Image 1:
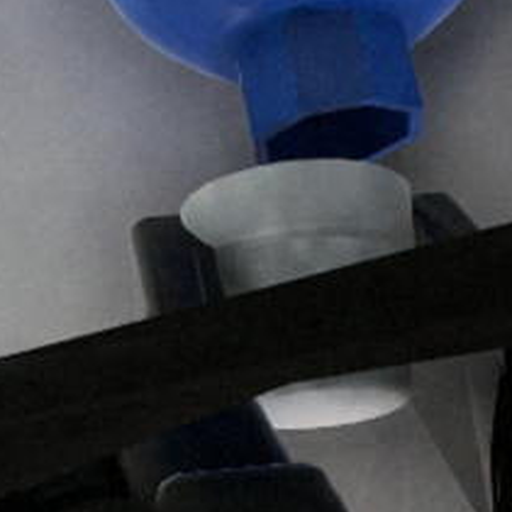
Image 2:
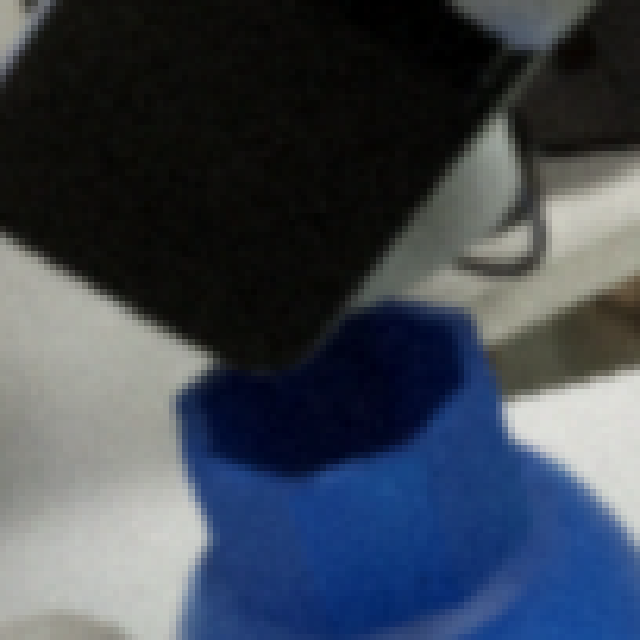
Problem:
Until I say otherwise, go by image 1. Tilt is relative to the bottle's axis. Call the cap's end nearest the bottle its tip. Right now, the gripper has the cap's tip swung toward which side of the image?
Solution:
Right

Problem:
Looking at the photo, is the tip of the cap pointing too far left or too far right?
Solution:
It's pointing too far right.

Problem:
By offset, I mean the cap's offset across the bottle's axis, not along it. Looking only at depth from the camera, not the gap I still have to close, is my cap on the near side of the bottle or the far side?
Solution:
It's on the near side.

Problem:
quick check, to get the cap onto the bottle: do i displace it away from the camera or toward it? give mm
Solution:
away from the camera, 1.9 mm

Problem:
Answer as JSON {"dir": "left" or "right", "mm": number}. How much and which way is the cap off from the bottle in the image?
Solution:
{"dir": "left", "mm": 6.1}

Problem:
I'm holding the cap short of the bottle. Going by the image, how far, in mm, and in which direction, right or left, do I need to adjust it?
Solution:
6.1 mm, right
